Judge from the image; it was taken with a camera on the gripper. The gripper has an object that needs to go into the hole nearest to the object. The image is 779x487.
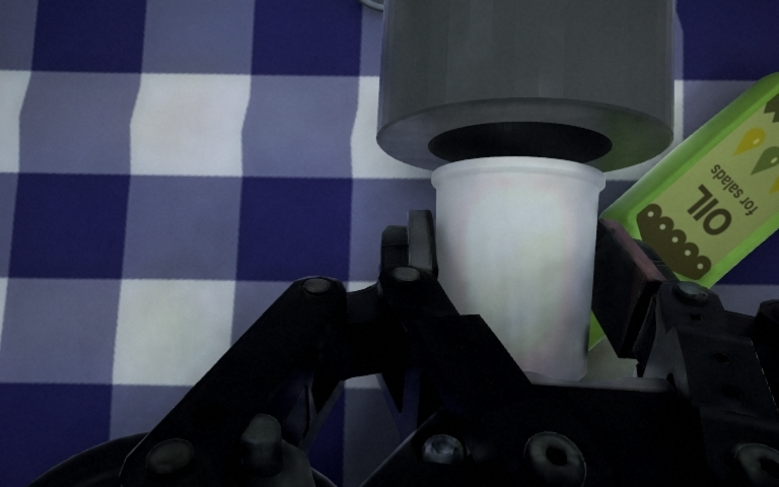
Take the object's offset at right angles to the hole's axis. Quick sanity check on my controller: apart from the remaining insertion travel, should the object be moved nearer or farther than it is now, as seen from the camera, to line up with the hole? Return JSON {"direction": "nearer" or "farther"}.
{"direction": "nearer"}

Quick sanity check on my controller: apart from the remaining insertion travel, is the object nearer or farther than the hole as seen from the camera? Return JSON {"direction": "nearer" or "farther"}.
{"direction": "farther"}

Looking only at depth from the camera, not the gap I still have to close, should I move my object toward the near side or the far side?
Toward the near side.
